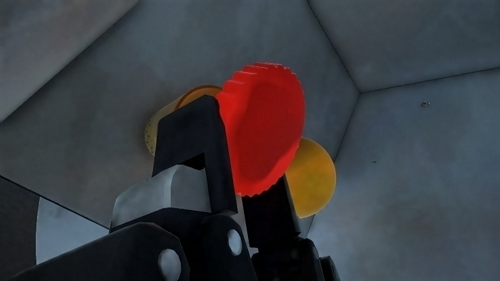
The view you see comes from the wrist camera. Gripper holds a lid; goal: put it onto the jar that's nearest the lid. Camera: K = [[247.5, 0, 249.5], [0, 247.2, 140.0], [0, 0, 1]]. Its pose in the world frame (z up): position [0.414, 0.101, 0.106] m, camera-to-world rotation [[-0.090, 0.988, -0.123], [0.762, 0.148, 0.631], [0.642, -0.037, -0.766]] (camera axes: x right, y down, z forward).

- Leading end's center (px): x=254, y=129
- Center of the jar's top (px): x=215, y=130
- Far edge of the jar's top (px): x=249, y=126
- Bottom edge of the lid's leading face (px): x=246, y=187
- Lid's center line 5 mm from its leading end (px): x=264, y=132
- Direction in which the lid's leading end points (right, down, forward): [-0.74, -0.27, 0.62]
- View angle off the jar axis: 32°
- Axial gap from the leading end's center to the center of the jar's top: 32.5 mm
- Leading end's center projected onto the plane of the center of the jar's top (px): x=211, y=133

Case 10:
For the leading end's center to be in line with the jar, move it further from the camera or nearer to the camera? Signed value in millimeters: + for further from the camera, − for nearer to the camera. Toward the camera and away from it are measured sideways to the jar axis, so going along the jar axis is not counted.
2.6

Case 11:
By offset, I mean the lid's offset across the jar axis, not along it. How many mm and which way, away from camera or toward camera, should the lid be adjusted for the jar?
2.6 mm away from the camera.

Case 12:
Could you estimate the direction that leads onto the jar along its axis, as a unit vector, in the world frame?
[0.00, 0.00, -1.00]

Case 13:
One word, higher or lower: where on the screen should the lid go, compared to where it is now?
higher

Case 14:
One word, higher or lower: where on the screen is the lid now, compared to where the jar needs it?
lower

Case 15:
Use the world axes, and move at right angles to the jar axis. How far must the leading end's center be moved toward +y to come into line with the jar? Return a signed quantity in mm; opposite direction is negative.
2.0

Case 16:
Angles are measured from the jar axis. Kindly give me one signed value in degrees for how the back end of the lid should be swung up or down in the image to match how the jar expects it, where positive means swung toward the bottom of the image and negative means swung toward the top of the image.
-19°

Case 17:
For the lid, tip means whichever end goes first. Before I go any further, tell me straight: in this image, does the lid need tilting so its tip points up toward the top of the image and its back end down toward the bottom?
No

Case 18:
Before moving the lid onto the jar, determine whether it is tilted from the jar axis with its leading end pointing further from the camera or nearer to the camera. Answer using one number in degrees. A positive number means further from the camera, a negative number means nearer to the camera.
-8

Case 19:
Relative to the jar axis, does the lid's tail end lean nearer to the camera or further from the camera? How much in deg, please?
8° further
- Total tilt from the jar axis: 21°
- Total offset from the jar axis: 3.0 mm
